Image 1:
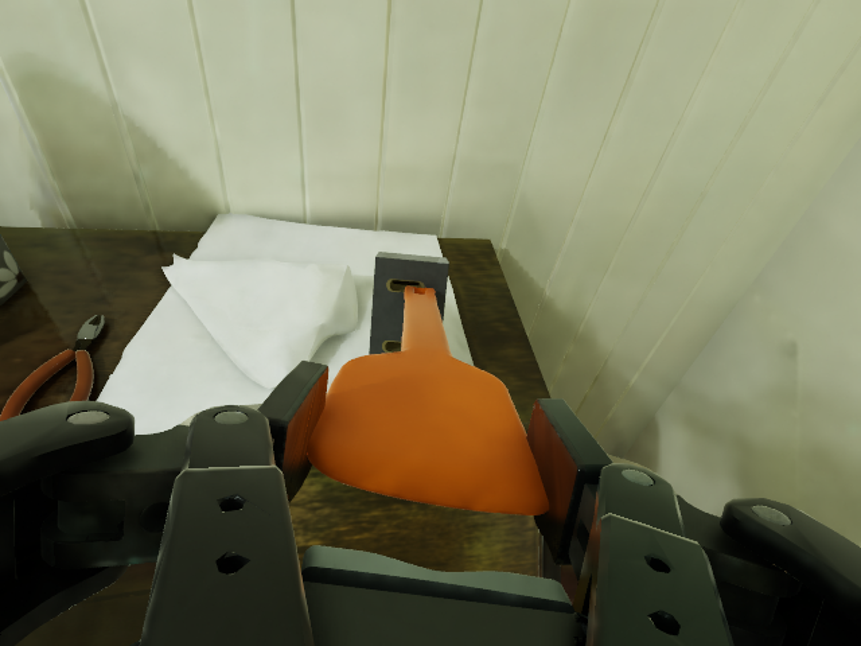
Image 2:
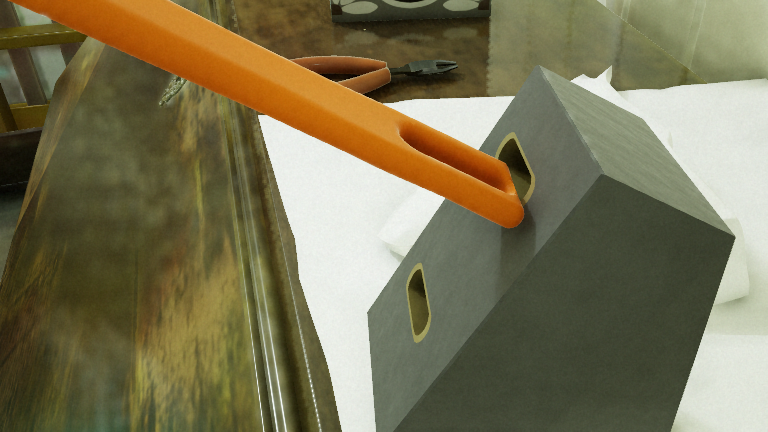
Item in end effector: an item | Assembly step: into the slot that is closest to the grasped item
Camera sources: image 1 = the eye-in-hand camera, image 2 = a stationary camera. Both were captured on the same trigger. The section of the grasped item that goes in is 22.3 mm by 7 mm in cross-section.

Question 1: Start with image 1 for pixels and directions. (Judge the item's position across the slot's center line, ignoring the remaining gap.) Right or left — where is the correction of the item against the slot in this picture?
Left
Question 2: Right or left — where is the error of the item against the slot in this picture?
Right
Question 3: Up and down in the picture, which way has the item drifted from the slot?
Down
